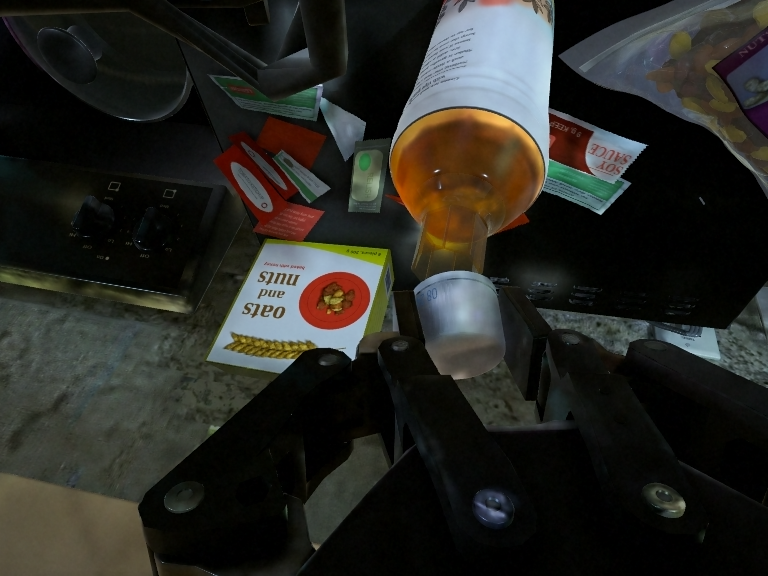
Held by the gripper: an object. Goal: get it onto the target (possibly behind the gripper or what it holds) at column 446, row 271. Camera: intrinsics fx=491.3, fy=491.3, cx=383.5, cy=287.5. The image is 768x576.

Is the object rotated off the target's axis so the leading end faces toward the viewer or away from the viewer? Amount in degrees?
2° away
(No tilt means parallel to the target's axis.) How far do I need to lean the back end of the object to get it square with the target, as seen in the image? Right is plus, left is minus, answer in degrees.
-12°
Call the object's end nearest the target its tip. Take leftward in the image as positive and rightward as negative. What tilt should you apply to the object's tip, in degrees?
-12°
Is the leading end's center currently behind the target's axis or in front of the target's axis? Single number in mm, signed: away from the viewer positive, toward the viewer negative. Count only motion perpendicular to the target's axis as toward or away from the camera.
5.4
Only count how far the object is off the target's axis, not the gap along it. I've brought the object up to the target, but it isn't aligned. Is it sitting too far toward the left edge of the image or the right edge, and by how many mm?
The right edge, 3.9 mm
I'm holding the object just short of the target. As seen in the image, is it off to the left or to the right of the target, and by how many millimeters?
To the right, 3.9 mm
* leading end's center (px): (452, 299)
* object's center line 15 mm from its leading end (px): (457, 334)
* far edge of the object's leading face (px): (448, 324)
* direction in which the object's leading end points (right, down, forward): [-0.02, -0.77, 0.64]
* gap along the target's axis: 7.9 mm
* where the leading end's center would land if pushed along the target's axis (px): (455, 282)
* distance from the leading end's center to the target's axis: 6.7 mm
